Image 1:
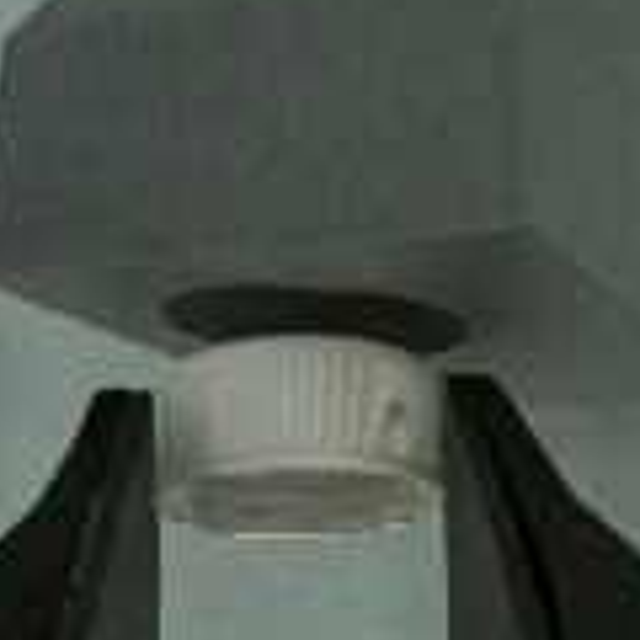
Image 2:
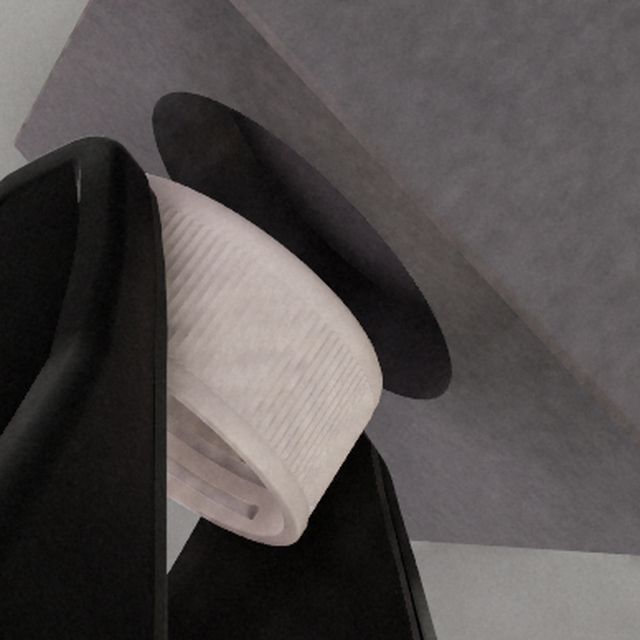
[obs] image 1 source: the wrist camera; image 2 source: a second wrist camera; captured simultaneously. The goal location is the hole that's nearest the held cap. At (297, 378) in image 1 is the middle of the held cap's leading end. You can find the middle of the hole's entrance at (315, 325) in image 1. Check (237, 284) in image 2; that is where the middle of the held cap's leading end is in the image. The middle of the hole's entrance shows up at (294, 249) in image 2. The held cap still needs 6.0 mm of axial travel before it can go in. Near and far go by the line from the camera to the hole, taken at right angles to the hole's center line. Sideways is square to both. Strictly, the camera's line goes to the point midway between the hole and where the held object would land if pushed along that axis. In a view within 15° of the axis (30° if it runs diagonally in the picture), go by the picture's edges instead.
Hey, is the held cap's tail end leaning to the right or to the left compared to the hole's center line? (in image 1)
Right

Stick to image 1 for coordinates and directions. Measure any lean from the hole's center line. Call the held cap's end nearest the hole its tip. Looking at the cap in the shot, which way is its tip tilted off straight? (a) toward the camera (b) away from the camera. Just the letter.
b

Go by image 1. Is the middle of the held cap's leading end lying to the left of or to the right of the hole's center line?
Left

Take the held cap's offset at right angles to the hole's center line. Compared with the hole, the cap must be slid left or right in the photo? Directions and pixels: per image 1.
Right
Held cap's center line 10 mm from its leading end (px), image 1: (299, 468)
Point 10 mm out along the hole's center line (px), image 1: (309, 416)
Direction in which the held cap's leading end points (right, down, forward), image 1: [-0.02, -0.92, 0.40]
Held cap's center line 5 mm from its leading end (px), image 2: (201, 333)
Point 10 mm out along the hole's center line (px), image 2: (210, 331)
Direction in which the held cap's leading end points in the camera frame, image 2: [0.56, -0.69, 0.46]
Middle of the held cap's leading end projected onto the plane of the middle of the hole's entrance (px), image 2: (287, 235)
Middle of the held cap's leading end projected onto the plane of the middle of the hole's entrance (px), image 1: (301, 324)
